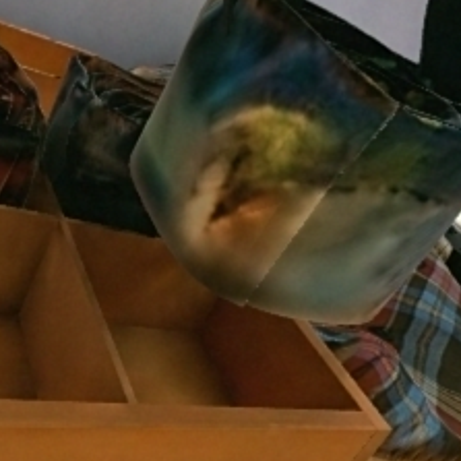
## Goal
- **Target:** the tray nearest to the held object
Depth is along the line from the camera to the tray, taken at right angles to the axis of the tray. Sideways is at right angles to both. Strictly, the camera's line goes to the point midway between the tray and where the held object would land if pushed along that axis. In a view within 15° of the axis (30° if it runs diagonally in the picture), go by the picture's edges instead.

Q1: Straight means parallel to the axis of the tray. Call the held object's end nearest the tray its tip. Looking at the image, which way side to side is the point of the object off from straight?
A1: Left
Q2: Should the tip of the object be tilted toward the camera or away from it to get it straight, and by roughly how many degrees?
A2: Toward the camera, 4.5°
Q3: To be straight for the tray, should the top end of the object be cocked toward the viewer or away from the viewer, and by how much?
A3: Away from the viewer, 4.5°
